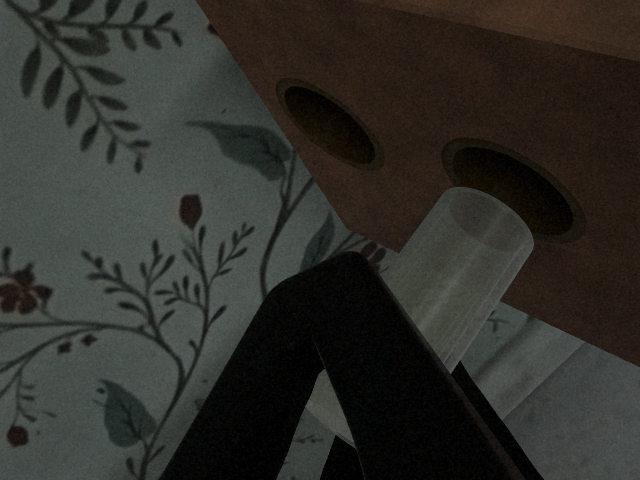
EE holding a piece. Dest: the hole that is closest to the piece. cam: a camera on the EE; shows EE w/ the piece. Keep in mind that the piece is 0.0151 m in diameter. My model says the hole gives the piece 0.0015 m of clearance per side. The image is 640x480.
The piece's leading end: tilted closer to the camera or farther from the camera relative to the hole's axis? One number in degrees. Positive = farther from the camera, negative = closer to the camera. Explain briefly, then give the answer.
If it were straight, the piece would be seen about 68° from end-on
It's seen about 62° from end-on
Its rear end leans 68 - 62 = 6° closer to the camera, so its leading end points farther from the camera
Answer: 6
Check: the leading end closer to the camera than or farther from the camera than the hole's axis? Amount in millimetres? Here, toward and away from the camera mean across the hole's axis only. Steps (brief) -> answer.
Leading end at (486, 222), hole at (510, 192)
Gap along the axis ≈ 2.2 mm
Pushed straight in, it lands at (494, 211)
Its miss has a component of 24.2 px farther from the camera
Scale that way ≈ 2.96 px/mm
Offset = 24.2 / 2.96 = 8.2 mm
Answer: Farther, 8.2 mm
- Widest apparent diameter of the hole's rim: 137 px
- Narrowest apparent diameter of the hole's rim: 59 px
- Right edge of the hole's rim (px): (569, 230)
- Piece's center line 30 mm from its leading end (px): (370, 389)
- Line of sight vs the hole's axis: 65°
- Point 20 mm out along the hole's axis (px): (429, 310)
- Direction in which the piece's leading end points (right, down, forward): [0.59, -0.74, 0.33]
